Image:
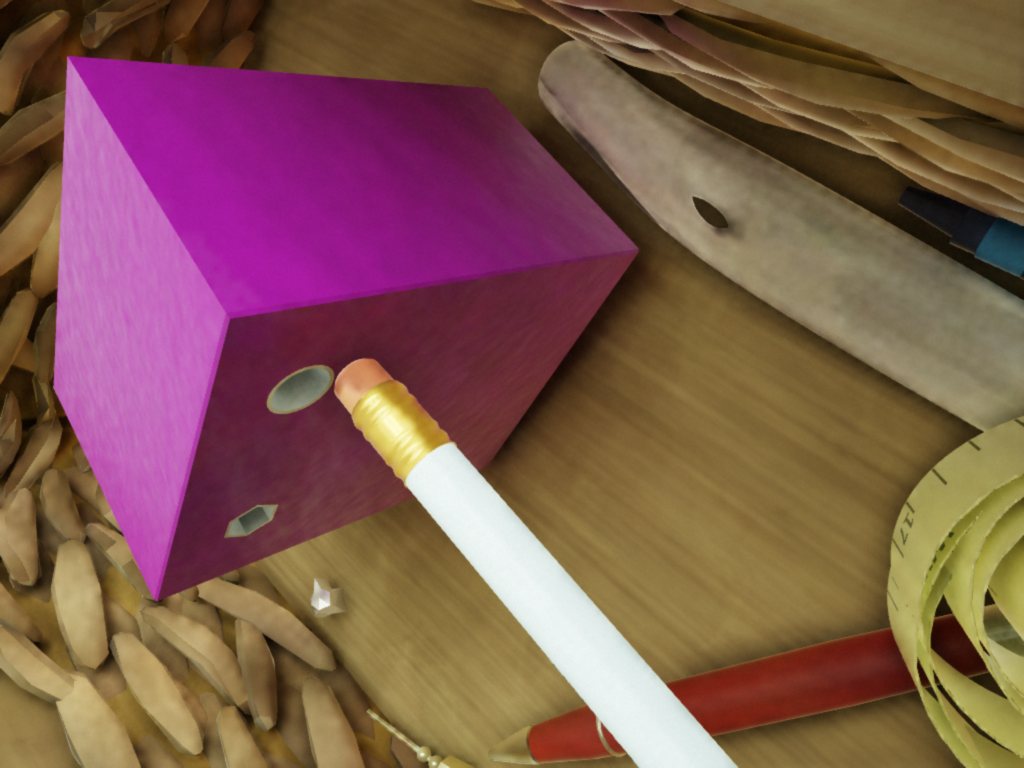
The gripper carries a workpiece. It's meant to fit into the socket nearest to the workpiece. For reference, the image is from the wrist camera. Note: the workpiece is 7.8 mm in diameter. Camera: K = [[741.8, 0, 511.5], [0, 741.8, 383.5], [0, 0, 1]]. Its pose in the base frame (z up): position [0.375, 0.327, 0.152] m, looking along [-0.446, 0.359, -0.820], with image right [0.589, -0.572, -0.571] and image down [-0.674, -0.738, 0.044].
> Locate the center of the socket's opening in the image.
(301, 390)
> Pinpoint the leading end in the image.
(353, 373)
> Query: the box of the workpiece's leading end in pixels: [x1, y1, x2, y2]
[330, 354, 374, 393]
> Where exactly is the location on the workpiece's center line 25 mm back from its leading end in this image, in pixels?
(479, 522)
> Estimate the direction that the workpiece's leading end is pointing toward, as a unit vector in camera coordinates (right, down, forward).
[-0.65, -0.68, 0.33]
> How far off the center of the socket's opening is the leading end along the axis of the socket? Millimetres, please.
6.2 mm
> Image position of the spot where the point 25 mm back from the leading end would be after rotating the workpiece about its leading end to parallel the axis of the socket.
(461, 535)
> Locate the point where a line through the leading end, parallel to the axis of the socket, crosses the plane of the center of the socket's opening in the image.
(329, 338)
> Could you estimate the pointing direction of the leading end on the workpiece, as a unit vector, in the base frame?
[-0.07, 1.00, 0.07]
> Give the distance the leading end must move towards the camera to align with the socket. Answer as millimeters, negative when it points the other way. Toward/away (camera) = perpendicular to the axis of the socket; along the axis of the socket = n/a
-7.5
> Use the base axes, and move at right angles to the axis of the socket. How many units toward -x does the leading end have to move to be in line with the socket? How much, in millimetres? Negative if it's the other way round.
+9.9
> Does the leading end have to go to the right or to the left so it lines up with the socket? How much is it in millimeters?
6.7 mm left
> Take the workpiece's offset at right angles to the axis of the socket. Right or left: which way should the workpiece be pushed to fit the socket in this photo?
It should be pushed to the left.
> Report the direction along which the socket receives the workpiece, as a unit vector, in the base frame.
[0.00, 1.00, 0.00]
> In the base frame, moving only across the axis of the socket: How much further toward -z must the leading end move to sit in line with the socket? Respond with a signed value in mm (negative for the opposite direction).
+1.2
